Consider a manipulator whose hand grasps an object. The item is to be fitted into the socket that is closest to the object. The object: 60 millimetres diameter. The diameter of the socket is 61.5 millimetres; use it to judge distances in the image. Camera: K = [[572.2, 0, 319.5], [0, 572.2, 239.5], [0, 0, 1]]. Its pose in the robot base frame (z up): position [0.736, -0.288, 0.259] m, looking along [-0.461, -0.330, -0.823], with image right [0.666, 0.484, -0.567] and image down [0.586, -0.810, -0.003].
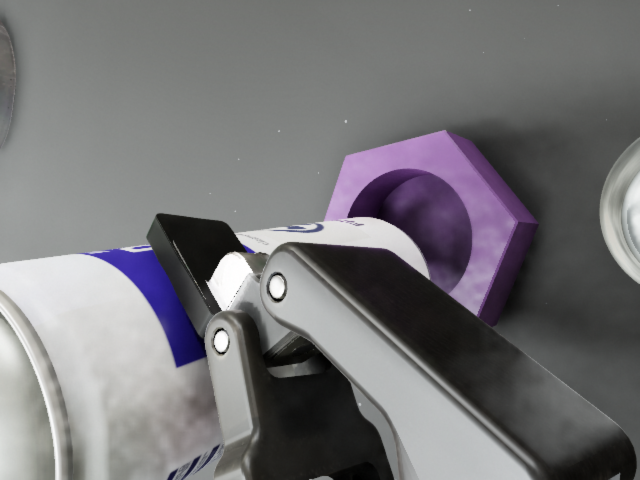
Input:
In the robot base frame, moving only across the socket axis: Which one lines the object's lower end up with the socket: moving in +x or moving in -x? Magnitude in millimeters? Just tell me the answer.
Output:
-x, 1.1 mm
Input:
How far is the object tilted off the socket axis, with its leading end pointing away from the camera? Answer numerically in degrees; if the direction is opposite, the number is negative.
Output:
+2
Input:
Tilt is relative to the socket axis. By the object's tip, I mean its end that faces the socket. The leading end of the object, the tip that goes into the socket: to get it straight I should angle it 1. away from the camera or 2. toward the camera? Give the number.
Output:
2
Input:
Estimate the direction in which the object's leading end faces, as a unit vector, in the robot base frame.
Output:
[-0.09, 0.06, -0.99]
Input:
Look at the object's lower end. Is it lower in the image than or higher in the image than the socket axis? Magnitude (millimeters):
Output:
Lower, 18.9 mm
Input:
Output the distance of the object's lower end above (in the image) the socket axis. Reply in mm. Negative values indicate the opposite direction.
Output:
-18.9
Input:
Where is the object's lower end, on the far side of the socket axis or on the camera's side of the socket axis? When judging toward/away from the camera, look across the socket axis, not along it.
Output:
Far side
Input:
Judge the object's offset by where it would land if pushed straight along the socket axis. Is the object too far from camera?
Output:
Yes
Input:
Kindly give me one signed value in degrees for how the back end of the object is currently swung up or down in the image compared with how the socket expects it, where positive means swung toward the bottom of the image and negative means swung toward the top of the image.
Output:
+6°
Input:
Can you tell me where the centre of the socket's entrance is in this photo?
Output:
(403, 239)
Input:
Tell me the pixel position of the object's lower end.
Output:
(370, 284)
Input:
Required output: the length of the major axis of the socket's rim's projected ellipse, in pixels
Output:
141 px
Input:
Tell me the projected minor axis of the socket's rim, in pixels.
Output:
127 px
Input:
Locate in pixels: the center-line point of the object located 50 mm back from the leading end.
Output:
(307, 306)
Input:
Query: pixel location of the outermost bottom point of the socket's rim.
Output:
(408, 309)
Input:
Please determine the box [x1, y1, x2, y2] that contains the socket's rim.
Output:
[344, 168, 471, 309]
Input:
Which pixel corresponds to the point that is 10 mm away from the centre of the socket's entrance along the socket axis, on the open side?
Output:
(393, 238)
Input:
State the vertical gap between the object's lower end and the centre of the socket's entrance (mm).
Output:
6.2 mm
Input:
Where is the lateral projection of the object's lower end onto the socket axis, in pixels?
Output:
(397, 238)
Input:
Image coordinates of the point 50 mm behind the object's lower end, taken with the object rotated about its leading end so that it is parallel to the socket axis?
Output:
(303, 292)
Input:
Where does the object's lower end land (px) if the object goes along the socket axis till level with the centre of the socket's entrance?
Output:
(377, 283)
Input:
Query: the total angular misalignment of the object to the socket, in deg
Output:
6°
